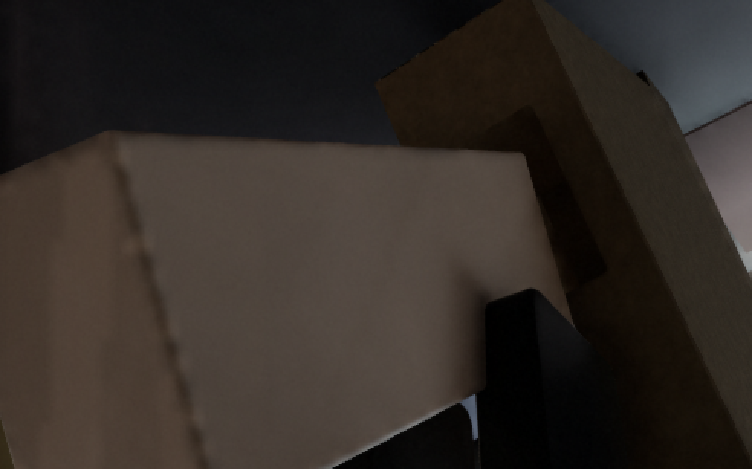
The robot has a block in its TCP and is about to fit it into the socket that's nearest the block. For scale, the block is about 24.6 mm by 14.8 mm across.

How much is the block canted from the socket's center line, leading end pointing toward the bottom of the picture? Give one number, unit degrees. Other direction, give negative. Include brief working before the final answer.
Leading end at (498, 261)
50 mm back along its center line: (288, 308)
If it were straight, that would be at (257, 215)
The difference has a component of 81.3 px toward the bottom of the picture
At about 11.9 px/mm, that's 81.3 / 11.9 = 6.8 mm
Its back end leans asin(6.8 / 50) = 8° that way, so its leading end points toward the top of the picture
=> -8
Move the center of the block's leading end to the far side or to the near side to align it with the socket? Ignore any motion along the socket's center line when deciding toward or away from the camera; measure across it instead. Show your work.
Leading end at (498, 261), socket at (519, 212)
Gap along the axis ≈ 6.5 mm
Pushed straight in, it lands at (518, 265)
Its miss has a component of 12.3 px to the near side
Scale that way ≈ 6.91 px/mm
Offset = 12.3 / 6.91 = 1.8 mm
=> Far side
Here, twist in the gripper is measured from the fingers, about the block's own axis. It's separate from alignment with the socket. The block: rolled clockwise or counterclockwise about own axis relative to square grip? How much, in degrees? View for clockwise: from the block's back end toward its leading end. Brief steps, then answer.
Across its leading end, its midline runs from (472, 168) to (525, 355)
Square in the fingers, that would run from (467, 170) to (530, 353)
So it's rolled about 3° clockwise
=> Clockwise, 3°
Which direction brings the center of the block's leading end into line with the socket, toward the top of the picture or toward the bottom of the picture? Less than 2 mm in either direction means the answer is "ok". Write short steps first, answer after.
Leading end at (498, 261), socket at (519, 212)
Gap along the axis ≈ 6.5 mm
Pushed straight in, it lands at (518, 265)
Its miss has a component of 51.5 px toward the bottom of the picture
Scale that way ≈ 7.54 px/mm
Offset = 51.5 / 7.54 = 6.8 mm
=> Up
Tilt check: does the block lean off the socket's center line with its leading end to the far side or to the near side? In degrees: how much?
Far side, 6°
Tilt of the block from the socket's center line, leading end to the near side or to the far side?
Far side
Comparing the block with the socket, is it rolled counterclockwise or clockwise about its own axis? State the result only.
Clockwise
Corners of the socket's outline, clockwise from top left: (437, 159), (530, 102), (608, 270), (508, 323)
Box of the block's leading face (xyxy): [421, 151, 579, 368]
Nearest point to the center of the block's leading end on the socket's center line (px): (499, 206)
